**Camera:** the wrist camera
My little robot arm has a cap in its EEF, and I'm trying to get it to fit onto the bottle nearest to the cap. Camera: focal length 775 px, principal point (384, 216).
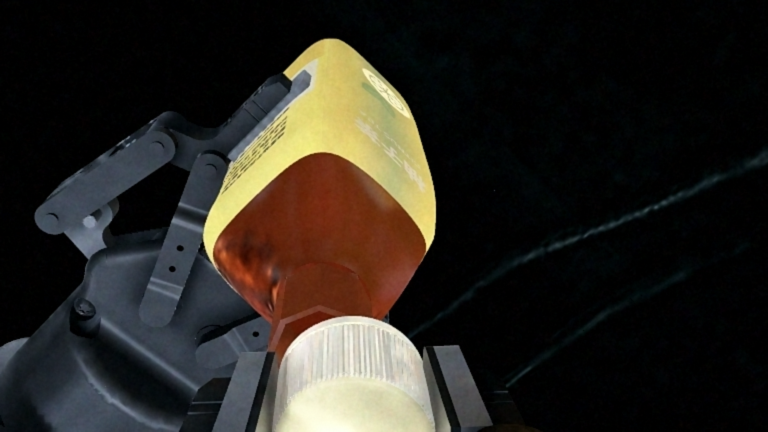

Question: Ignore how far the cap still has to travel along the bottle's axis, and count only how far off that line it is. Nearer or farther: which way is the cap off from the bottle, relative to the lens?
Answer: Nearer

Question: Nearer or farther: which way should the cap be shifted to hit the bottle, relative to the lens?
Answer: Farther

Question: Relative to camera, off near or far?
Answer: Near

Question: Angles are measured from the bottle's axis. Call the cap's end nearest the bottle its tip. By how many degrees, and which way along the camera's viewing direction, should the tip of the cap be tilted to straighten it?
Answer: 7° toward the camera

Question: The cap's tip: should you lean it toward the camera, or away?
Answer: toward

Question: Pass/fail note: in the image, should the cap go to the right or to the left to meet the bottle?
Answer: To the left
